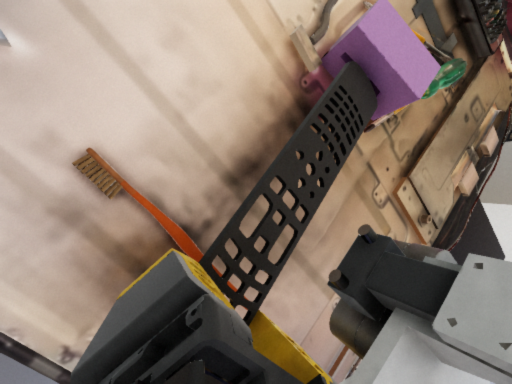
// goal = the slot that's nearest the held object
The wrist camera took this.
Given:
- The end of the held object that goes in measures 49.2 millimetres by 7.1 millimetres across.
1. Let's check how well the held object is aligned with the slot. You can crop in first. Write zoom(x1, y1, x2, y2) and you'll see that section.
zoom(200, 10, 440, 250)
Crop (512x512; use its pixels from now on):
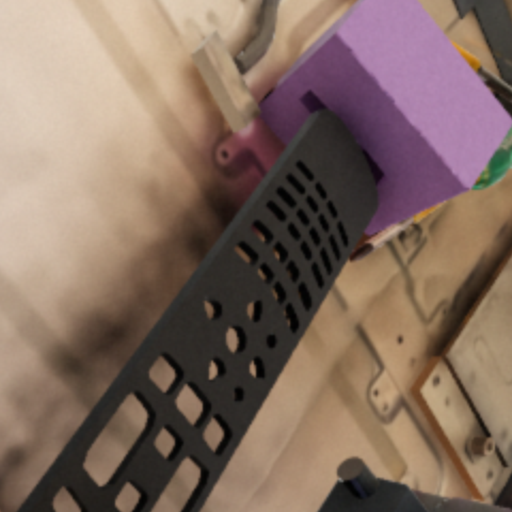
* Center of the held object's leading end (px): (353,150)
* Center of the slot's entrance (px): (344,139)
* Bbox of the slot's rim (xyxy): [301, 89, 385, 186]
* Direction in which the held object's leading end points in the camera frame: [0.53, -0.73, 0.42]
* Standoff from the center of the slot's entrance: 3.2 mm
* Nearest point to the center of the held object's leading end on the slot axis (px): (341,143)
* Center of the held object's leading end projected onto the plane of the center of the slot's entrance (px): (356,146)
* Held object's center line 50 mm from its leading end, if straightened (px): (292,230)
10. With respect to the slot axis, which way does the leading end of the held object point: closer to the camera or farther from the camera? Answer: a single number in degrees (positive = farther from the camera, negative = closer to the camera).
7
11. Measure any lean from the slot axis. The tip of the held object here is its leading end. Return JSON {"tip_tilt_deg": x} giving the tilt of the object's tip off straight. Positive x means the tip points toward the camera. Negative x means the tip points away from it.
{"tip_tilt_deg": -7}
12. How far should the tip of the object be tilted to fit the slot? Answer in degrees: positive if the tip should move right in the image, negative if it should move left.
+3°
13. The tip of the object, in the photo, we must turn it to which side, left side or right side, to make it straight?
right
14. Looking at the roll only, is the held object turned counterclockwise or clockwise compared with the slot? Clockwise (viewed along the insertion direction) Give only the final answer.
Clockwise
